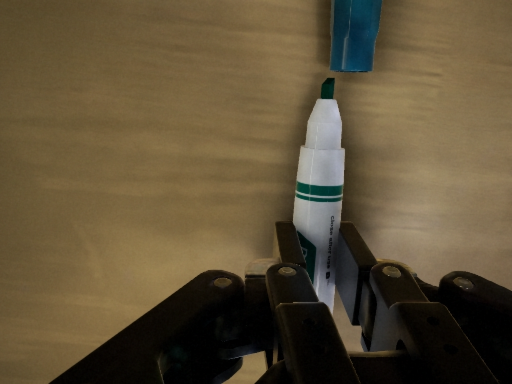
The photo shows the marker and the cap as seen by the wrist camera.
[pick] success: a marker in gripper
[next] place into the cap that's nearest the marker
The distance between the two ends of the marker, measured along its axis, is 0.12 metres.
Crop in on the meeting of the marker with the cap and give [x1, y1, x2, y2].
[250, 30, 400, 180]
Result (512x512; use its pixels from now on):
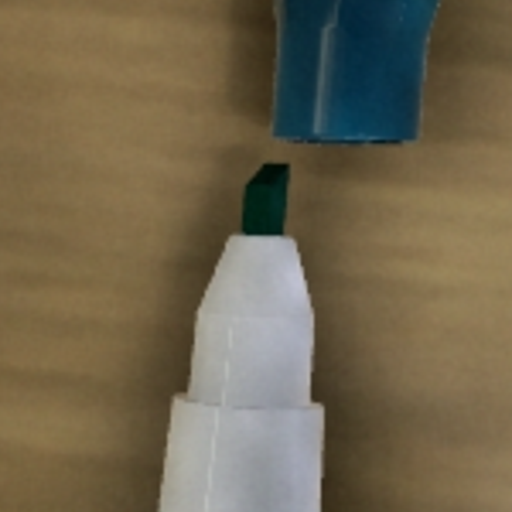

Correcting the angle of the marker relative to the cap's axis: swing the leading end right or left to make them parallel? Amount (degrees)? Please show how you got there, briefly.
Leading end at [272, 161]
30 mm back along its center line: [247, 452]
If it were straight, that would be at [252, 451]
The difference has a component of 4.6 px left
At about 9.48 px/mm, that's 4.6 / 9.48 = 0.5 mm
Its back end leans asin(0.5 / 30) = 1° that way, so its leading end points right
=> left, 1°

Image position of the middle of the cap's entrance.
[344, 141]

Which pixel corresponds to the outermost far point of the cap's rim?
[342, 144]

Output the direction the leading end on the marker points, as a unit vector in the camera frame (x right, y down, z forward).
[0.05, -0.98, -0.20]

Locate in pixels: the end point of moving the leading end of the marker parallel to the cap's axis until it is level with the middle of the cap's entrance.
[273, 140]
